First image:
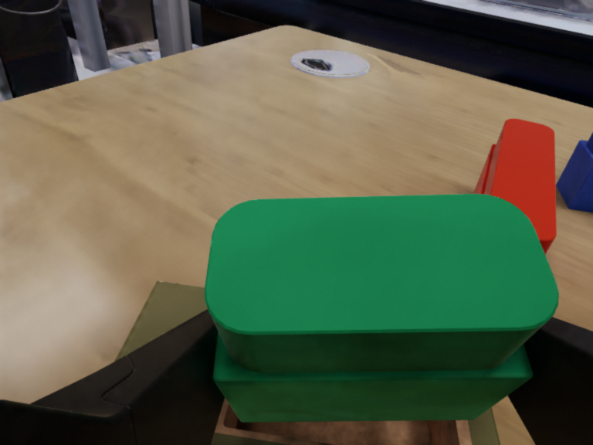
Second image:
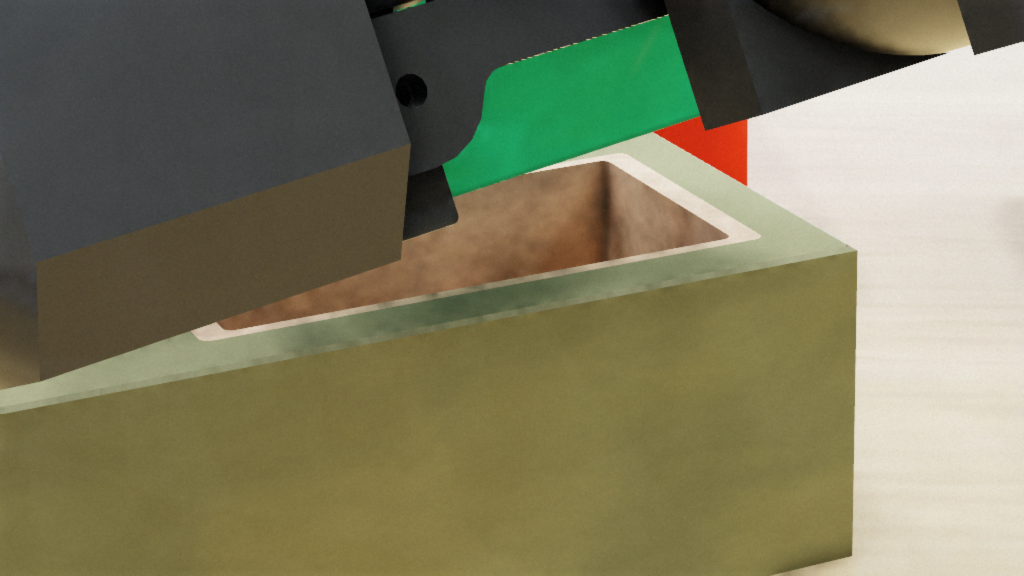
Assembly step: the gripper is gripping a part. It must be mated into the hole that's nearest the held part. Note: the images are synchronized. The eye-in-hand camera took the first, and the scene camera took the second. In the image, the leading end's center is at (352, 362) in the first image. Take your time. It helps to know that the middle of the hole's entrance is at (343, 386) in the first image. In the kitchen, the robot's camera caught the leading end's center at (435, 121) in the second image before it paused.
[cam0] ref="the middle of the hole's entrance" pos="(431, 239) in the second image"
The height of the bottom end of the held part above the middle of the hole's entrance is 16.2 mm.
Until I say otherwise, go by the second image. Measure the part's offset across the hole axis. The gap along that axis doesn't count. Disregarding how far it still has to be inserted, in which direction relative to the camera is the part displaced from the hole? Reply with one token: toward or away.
toward
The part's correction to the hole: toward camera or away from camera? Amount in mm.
Away from camera, 1.4 mm.
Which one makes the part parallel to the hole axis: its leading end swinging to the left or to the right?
right
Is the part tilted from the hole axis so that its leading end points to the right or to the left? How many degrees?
3° left
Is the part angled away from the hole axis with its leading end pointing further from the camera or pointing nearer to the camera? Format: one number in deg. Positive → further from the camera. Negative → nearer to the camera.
16
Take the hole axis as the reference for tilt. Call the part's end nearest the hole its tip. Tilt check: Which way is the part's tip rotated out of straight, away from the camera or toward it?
The tip is rotated 16° away from the camera.
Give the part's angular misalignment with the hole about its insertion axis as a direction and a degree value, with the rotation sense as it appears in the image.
anticlockwise 8 deg
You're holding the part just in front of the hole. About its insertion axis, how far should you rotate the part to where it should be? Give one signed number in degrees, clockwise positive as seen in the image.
+8°
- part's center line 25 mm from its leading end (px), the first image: (359, 328)
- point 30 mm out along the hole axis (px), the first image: (357, 327)
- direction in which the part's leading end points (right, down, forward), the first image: [0.04, 0.59, 0.81]
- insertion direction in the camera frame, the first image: [-0.06, 0.78, 0.63]
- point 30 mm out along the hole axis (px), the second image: (421, 12)
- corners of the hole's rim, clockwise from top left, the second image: (133, 240), (606, 159), (732, 237), (225, 331)
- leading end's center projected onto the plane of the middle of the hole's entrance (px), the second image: (440, 242)
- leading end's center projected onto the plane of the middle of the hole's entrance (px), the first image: (345, 392)
